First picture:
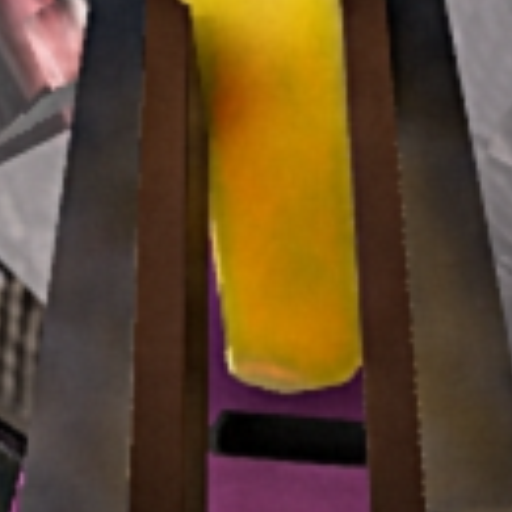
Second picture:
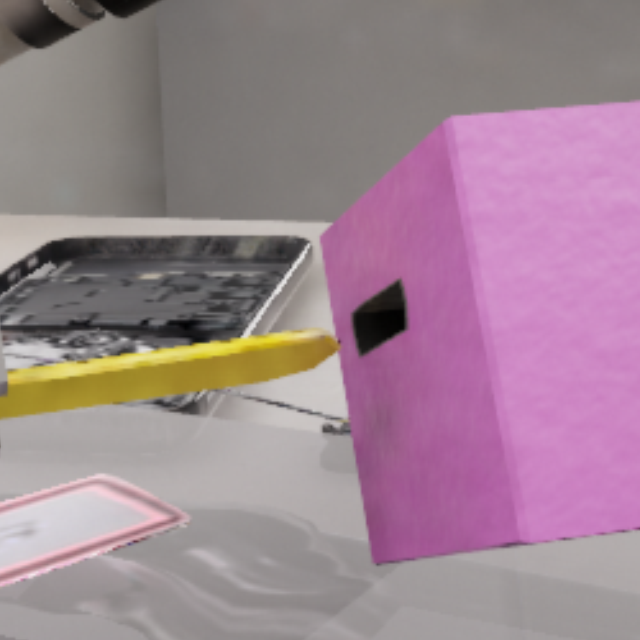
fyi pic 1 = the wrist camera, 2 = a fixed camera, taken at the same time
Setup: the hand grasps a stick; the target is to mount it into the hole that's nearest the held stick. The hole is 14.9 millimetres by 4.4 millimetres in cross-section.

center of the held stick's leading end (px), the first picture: [300, 389]
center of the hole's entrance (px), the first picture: [302, 439]
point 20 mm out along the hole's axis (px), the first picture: [284, 308]
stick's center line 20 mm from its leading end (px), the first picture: [284, 247]
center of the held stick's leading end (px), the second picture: [338, 348]
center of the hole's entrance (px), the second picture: [378, 319]
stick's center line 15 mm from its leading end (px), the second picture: [181, 367]
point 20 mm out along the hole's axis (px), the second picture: [171, 340]
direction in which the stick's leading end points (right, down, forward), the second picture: [0.98, -0.11, 0.17]
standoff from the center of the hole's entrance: 4 mm
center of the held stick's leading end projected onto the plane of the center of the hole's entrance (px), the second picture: [383, 343]
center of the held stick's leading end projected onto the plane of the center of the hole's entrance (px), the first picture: [304, 416]

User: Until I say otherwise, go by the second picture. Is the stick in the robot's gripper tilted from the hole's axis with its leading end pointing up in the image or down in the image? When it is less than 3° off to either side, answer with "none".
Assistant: none

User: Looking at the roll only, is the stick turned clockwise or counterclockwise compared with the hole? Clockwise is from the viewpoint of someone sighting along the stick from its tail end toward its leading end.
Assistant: counterclockwise
